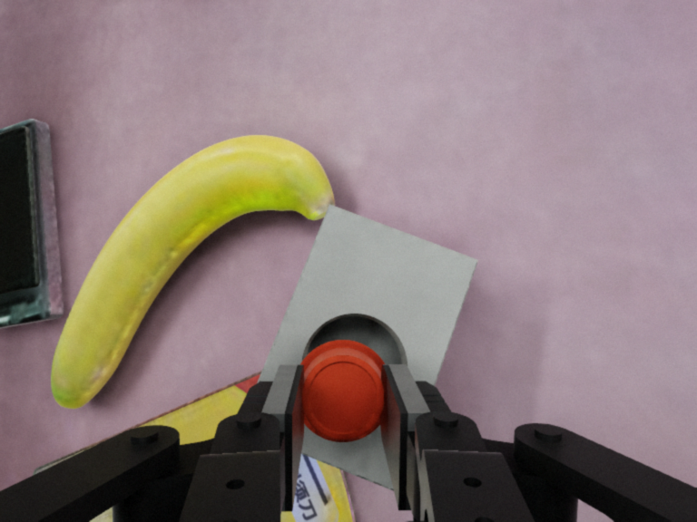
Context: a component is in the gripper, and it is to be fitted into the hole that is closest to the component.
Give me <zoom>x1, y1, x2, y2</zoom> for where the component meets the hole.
<zoom>210, 232, 500, 522</zoom>
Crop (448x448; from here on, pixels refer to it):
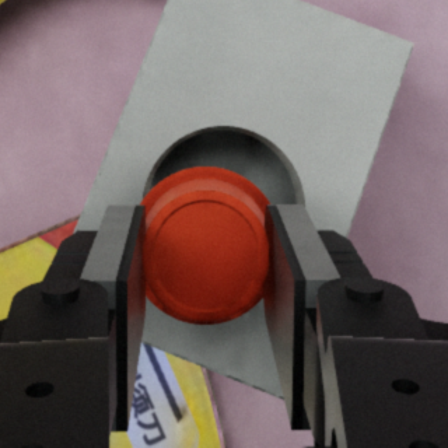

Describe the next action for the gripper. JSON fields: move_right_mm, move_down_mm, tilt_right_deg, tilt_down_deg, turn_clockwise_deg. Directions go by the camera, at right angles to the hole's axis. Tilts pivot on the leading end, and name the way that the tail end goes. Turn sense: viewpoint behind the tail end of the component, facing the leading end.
{"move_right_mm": 3.8, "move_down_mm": -6.9, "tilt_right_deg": 0, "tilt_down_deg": 2, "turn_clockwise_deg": 0}

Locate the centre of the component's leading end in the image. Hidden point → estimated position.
(205, 243)

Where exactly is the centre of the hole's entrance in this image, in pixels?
(223, 208)

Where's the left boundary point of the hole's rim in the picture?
(141, 208)

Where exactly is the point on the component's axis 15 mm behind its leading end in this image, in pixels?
(205, 249)

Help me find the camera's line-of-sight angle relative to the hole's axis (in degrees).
3

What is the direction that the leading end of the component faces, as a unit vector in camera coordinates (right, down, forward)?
[-0.02, 0.19, 0.98]

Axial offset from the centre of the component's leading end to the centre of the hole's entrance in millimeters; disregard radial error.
Hard to tell from nearly end-on: probably 0 to 18 mm. A side view would help.

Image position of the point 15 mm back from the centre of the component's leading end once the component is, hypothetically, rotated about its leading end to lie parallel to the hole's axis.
(205, 251)

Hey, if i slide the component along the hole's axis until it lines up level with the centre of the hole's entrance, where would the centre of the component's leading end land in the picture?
(205, 242)

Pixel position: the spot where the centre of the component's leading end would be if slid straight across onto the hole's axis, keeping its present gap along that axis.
(223, 209)
